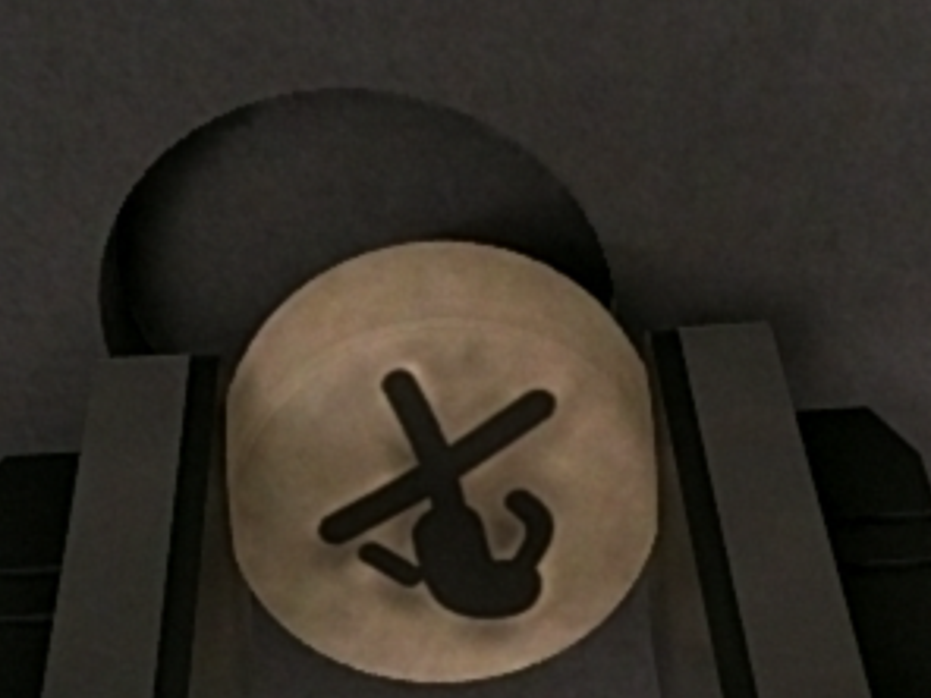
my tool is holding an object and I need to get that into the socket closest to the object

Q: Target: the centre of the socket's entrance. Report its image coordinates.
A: (357, 316)
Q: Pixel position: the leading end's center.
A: (439, 413)
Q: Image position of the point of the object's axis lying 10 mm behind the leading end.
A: (444, 510)
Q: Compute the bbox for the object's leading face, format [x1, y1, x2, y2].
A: [230, 230, 645, 582]
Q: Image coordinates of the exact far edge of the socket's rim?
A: (334, 521)
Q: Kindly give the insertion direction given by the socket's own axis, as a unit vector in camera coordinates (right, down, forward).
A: [0.00, -0.56, 0.83]
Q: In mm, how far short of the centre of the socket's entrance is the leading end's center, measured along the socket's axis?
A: 4 mm
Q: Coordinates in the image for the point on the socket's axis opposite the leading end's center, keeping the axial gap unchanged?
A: (351, 356)
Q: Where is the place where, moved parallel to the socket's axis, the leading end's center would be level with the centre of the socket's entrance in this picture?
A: (443, 373)
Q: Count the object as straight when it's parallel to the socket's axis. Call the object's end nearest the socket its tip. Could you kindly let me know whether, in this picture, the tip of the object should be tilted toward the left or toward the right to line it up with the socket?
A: The tip should be tilted toward the right.
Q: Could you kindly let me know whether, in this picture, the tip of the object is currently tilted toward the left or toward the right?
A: The tip is tilted toward the left.
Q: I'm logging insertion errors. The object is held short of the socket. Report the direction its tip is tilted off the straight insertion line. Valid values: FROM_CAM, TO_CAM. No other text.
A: FROM_CAM
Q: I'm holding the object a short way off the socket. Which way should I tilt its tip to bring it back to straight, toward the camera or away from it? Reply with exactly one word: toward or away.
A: toward
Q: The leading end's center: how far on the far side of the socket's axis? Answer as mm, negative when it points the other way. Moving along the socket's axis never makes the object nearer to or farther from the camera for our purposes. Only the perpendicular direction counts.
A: 3
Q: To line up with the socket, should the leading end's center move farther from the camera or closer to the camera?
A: Closer
